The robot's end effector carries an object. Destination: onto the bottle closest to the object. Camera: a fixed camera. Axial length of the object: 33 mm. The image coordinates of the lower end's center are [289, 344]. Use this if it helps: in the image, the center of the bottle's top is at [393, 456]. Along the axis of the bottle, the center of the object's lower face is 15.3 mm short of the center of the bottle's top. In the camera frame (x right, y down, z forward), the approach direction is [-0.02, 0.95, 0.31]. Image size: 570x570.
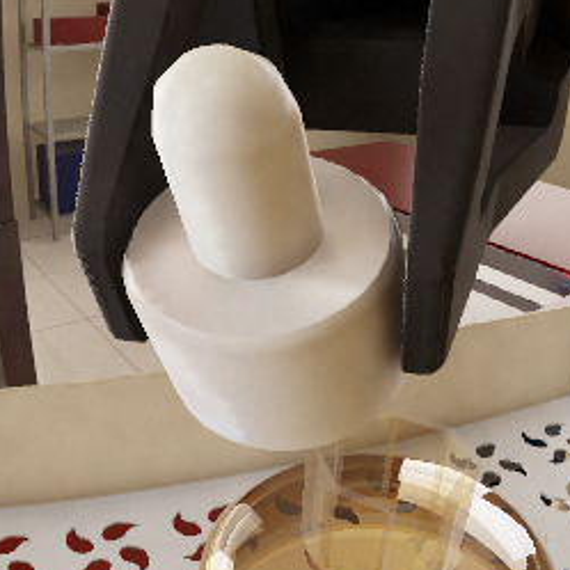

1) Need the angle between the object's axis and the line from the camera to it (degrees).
37.7°

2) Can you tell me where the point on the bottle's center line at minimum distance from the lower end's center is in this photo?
[408, 338]

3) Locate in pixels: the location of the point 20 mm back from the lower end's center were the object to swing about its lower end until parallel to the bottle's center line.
[295, 148]

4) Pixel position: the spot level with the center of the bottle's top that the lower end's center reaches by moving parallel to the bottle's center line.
[285, 464]

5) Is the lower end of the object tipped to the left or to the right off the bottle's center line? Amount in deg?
right, 3.8°

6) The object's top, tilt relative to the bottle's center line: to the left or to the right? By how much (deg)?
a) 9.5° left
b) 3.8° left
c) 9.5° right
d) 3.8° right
b

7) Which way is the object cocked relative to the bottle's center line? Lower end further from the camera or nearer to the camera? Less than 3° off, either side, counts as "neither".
further

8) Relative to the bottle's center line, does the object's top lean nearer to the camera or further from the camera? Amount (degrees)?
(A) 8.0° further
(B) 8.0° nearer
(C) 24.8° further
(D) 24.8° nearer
D

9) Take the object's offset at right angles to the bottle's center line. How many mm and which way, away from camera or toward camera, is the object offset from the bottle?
3 mm toward the camera.

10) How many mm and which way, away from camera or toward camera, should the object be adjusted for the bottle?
3 mm away from the camera.
